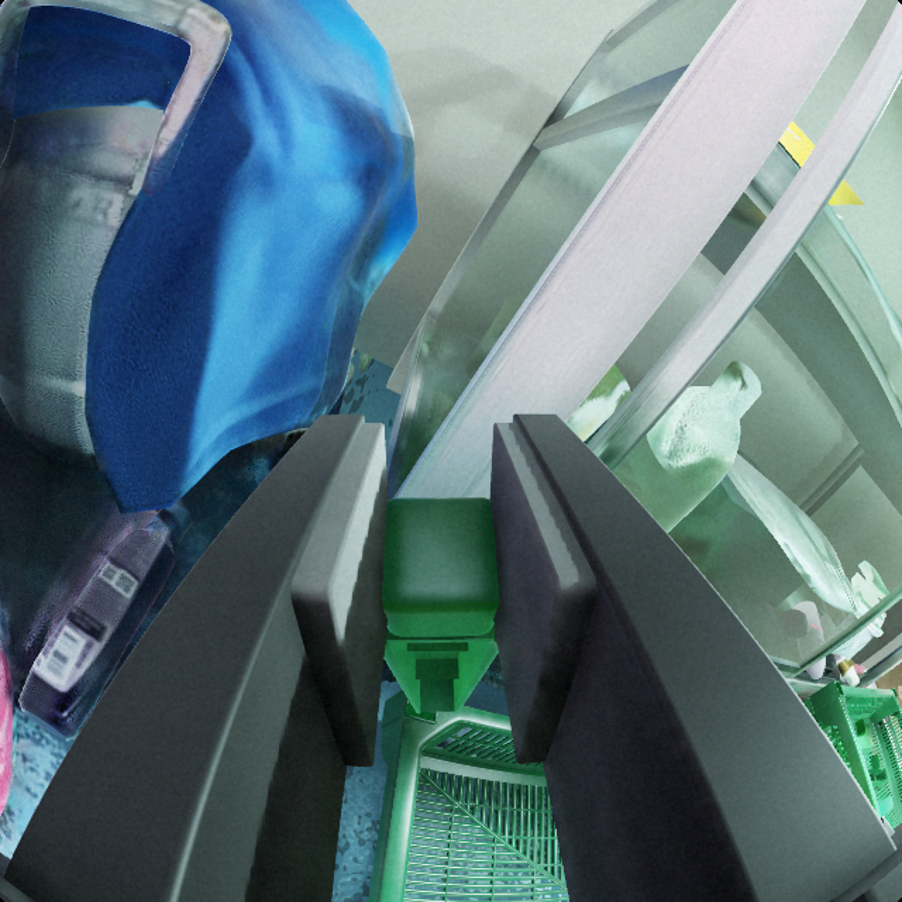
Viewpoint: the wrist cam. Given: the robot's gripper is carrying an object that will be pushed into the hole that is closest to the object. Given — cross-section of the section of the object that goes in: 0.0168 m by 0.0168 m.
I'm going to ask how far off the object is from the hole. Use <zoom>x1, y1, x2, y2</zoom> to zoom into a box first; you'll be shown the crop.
<zoom>360, 590, 520, 750</zoom>
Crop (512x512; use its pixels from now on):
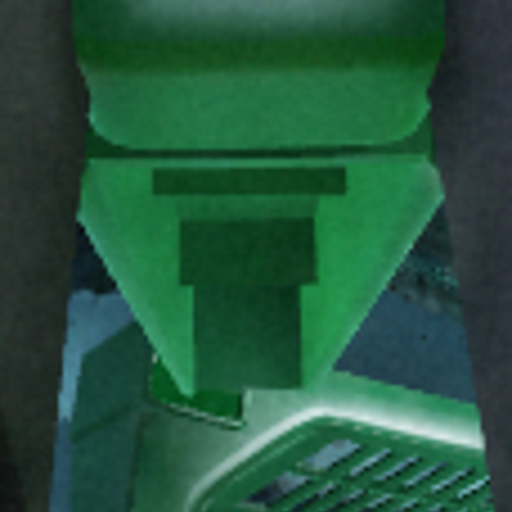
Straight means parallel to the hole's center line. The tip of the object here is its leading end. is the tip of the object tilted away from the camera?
yes
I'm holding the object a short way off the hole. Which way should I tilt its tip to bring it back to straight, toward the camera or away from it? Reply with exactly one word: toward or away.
toward
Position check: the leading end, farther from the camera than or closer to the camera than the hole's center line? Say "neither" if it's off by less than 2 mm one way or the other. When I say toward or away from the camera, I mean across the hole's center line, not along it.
neither
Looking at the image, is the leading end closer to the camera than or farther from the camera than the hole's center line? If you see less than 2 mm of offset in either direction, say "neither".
neither
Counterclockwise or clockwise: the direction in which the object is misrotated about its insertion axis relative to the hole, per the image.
counterclockwise
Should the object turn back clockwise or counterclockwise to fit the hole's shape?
clockwise
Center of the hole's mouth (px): (201, 364)
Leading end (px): (247, 344)
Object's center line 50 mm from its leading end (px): (247, 308)
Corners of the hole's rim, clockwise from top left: (163, 308), (249, 334), (240, 420), (150, 396)
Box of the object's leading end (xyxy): [197, 297, 297, 391]
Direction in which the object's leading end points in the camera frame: [-0.03, 0.62, 0.78]
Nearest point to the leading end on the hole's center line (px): (248, 336)
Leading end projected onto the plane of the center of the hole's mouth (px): (199, 372)
